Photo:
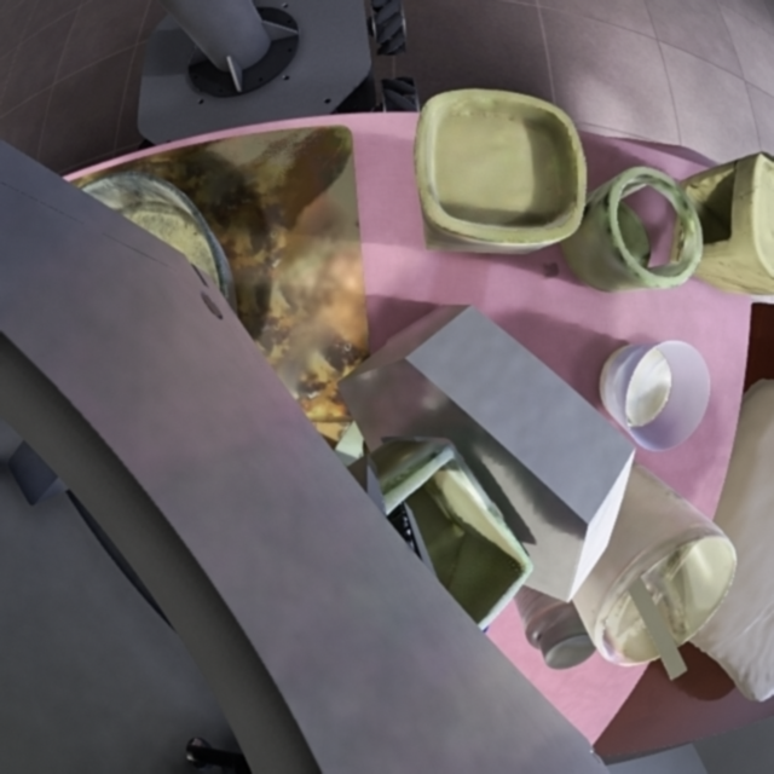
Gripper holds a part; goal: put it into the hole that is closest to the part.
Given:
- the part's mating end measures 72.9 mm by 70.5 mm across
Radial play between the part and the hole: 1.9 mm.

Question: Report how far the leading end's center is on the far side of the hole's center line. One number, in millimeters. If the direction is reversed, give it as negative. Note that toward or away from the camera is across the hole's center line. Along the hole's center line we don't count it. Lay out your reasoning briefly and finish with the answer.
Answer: Leading end at (457, 498), hole at (449, 494)
Gap along the axis ≈ 5.7 mm
Pushed straight in, it lands at (465, 490)
Its miss has a component of 14.4 px toward the camera
Scale that way ≈ 0.69 px/mm
Offset = 14.4 / 0.69 = 20.9 mm
Answer: -20.9
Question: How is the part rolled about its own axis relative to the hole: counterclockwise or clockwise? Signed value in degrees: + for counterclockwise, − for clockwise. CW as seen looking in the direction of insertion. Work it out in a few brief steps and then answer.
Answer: Across its leading end, its midline runs from (414, 438) to (493, 550)
Matched to the hole, that would run from (416, 438) to (491, 549)
So it's rolled about 3° counterclockwise
Answer: 3
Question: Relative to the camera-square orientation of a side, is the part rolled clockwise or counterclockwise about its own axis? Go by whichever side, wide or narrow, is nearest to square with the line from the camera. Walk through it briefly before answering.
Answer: Across its leading end, its midline runs from (414, 438) to (493, 550)
Square to the camera, that would run from (405, 443) to (509, 553)
So it's rolled about 27° clockwise
Answer: clockwise
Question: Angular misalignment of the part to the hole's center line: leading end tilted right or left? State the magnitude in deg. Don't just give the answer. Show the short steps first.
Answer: Leading end at (457, 498)
20 mm back along its center line: (424, 528)
If it were straight, that would be at (426, 530)
The difference has a component of 2.6 px left
At about 2.29 px/mm, that's 2.6 / 2.29 = 1.1 mm
Its rear end leans asin(1.1 / 20) = 3° that way, so its leading end points right
Answer: right, 3°
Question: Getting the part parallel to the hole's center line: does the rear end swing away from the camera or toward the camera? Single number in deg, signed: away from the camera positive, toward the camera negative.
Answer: -2
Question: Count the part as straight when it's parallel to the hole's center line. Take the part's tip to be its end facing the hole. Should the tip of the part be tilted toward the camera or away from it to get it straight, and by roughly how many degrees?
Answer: Away from the camera, 2°
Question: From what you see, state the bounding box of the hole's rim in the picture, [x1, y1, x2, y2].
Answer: [376, 434, 533, 560]
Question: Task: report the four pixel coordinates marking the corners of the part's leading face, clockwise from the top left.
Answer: (387, 436), (453, 439), (539, 569), (459, 535)
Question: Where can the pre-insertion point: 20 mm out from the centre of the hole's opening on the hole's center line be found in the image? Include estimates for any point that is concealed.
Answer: (421, 522)
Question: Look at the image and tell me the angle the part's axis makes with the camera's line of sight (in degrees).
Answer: 74°
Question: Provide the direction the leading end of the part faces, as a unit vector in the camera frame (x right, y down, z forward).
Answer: [0.75, -0.57, 0.33]
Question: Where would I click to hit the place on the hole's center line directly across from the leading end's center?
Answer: (441, 502)
